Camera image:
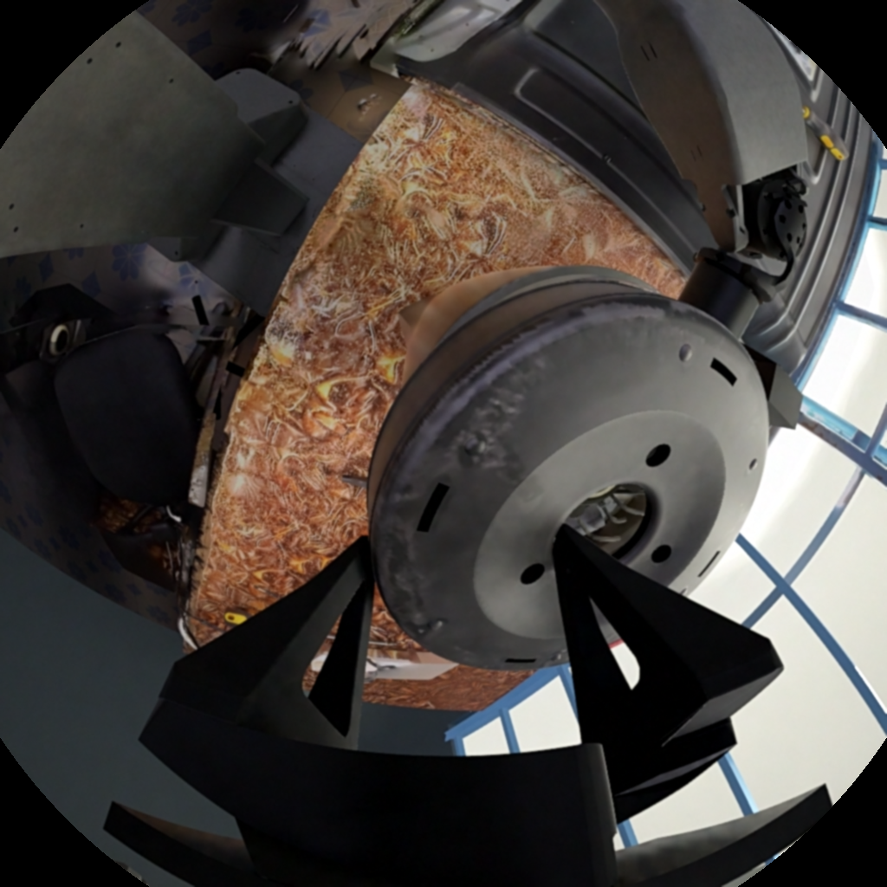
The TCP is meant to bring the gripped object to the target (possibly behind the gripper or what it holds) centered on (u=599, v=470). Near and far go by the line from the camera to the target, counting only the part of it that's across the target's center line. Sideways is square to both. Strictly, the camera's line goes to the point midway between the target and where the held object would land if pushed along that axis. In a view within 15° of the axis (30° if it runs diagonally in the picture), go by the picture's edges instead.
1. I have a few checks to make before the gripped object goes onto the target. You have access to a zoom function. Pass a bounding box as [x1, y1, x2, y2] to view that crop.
[220, 230, 740, 750]
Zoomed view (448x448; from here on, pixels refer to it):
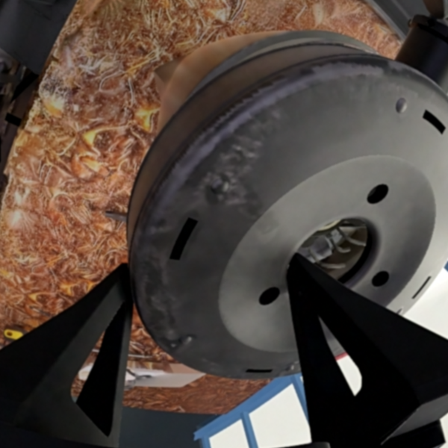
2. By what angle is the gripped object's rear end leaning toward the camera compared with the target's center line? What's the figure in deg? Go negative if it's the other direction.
+1
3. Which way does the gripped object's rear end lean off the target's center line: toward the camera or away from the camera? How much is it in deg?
1° toward
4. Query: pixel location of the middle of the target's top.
(326, 206)
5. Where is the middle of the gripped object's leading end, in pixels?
(309, 229)
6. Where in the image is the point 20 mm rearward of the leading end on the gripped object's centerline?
(330, 258)
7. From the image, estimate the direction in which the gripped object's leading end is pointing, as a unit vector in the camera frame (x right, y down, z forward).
[-0.13, -0.44, 0.89]
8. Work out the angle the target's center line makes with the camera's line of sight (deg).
45
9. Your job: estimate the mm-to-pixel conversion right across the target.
2.2
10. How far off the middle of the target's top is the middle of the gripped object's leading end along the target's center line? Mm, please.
7 mm
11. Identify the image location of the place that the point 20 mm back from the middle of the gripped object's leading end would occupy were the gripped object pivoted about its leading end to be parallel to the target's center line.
(330, 258)
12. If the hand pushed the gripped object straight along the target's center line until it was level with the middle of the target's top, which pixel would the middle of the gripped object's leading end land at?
(302, 220)
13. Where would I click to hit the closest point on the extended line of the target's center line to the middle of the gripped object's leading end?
(334, 215)
